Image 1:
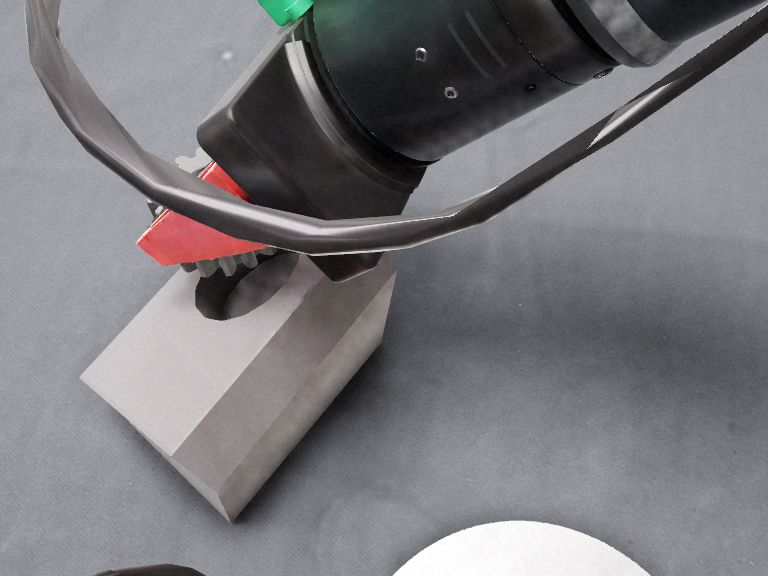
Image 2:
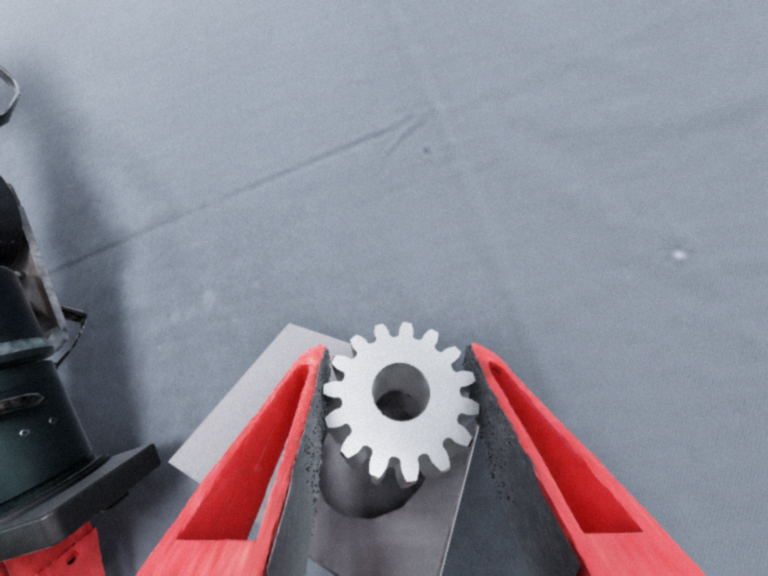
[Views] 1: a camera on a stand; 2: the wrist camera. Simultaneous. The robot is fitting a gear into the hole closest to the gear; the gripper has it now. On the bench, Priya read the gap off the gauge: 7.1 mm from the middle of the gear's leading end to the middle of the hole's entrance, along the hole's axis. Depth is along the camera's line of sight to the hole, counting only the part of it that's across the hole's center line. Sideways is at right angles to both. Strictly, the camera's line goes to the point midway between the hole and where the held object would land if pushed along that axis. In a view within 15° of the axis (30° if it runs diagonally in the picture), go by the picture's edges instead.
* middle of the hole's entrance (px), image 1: (246, 270)
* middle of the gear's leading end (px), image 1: (233, 237)
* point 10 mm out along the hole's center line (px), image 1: (230, 251)
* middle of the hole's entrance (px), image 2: (368, 441)
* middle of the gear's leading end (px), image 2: (396, 413)
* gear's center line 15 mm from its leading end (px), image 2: (398, 401)
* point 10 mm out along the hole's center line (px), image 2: (364, 428)
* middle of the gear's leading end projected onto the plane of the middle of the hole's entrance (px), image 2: (397, 422)
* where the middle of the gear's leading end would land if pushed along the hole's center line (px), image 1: (244, 250)
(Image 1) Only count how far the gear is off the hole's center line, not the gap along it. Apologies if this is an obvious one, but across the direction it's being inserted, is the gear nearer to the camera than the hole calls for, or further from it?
further
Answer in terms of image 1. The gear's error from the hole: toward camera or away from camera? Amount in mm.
Away from camera, 11.0 mm.
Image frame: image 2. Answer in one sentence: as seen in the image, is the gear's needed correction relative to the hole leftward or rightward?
Its needed correction is leftward.
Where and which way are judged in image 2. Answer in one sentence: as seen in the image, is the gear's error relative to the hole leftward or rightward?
Its error is rightward.
